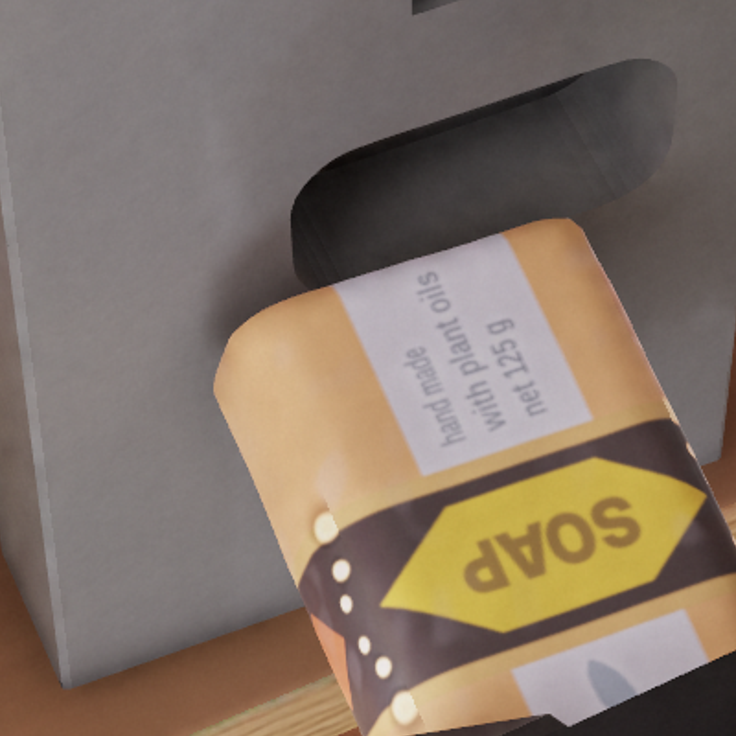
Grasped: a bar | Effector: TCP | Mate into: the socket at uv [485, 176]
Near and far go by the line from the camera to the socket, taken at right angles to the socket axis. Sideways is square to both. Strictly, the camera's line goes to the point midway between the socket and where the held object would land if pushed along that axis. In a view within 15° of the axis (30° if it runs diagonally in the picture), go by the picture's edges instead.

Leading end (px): (389, 289)
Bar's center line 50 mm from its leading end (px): (539, 615)
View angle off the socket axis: 56 degrees
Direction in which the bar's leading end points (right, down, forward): [-0.38, -0.87, 0.32]
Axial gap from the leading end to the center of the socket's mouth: 6.5 mm
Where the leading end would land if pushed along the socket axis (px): (370, 254)
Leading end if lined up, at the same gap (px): (504, 211)
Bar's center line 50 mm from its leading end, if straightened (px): (541, 573)

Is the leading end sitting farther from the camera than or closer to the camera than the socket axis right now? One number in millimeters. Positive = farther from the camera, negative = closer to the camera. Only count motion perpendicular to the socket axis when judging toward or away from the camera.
3.2

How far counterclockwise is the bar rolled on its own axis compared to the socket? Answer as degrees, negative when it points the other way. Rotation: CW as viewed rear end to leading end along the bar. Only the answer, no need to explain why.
-6

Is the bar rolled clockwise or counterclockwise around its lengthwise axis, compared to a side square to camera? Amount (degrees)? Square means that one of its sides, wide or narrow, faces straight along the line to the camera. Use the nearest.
Clockwise, 20 degrees

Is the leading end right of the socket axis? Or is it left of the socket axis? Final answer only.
Left

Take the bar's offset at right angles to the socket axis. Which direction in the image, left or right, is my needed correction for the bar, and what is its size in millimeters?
Right, 18.7 mm

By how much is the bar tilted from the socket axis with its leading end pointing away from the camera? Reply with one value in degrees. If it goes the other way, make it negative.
-15

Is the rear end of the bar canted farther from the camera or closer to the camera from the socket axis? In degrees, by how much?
Farther, 15 degrees
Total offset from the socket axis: 19.0 mm
